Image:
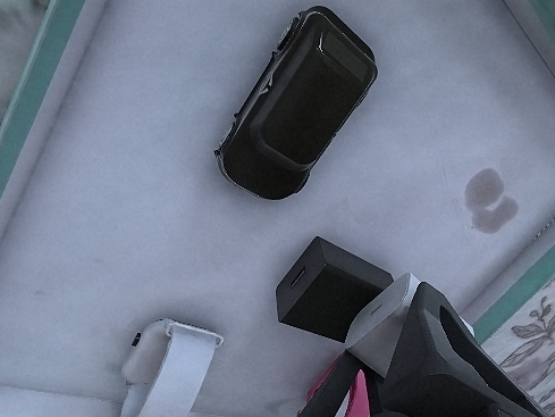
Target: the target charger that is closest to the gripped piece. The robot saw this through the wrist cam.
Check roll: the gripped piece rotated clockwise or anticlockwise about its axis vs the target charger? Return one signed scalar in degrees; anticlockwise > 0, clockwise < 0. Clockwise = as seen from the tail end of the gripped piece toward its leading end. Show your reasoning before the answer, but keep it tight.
Across its leading end, its midline runs from [381, 292] to [441, 342]
Matched to the target charger, that would run from [380, 293] to [442, 341]
So it's rolled about 2° clockwise
Final answer: -2
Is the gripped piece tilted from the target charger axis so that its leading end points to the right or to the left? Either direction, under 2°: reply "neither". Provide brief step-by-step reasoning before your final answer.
Leading end at [412, 318]
10 mm back along its center line: [410, 331]
If it were straight, that would be at [419, 332]
The difference has a component of 7.4 px to the left
At about 2.08 px/mm, that's 7.4 / 2.08 = 3.6 mm
Its tail end leans asin(3.6 / 10) = 21° that way, so its leading end points to the right
Final answer: right
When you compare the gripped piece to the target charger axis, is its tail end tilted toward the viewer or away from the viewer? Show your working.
Leading end at [412, 318]
10 mm back along its center line: [410, 331]
If it were straight, that would be at [419, 332]
The difference has a component of 3.0 px toward the viewer
At about 1.35 px/mm, that's 3.0 / 1.35 = 2.2 mm
Its tail end leans asin(2.2 / 10) = 13° that way, so its leading end points away from the viewer
Final answer: toward
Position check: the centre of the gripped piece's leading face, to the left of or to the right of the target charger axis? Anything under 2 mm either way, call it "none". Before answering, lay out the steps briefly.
Leading end at [412, 318], target charger at [344, 312]
Gap along the axis ≈ 17.0 mm
Pushed straight on, it lands at [401, 296]
Its miss has a component of 59.1 px to the right
Scale that way ≈ 1.91 px/mm
Offset = 59.1 / 1.91 = 30.9 mm
Final answer: right
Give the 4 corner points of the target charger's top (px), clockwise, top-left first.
[325, 265], [403, 303], [359, 350], [278, 322]
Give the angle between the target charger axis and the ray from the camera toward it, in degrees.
44°
